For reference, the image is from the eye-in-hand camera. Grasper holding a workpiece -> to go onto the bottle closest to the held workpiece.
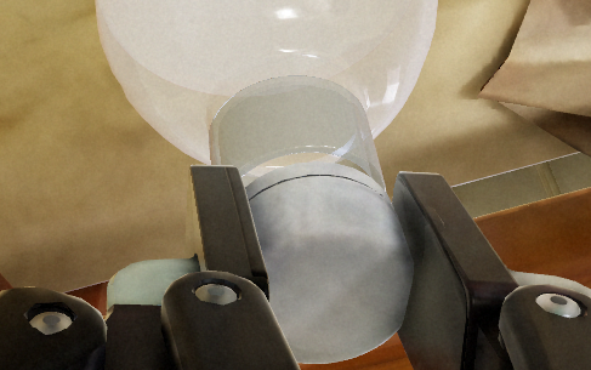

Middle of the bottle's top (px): (301, 206)
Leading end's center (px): (307, 231)
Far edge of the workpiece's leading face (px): (320, 297)
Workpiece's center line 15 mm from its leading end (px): (325, 299)
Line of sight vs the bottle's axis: 49°
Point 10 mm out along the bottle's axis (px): (310, 257)
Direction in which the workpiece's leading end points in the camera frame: [-0.01, -0.48, 0.88]
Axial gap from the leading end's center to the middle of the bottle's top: 4 mm
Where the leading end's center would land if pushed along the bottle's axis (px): (303, 210)
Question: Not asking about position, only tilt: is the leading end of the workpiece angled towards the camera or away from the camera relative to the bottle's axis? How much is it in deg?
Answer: Away, 11°
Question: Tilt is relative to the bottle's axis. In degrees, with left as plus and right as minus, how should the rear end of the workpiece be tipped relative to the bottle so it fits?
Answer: +3°
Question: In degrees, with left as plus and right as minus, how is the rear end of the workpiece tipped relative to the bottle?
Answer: -3°
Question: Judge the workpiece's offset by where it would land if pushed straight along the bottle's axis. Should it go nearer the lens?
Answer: Yes
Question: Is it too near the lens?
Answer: No
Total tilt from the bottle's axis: 11°
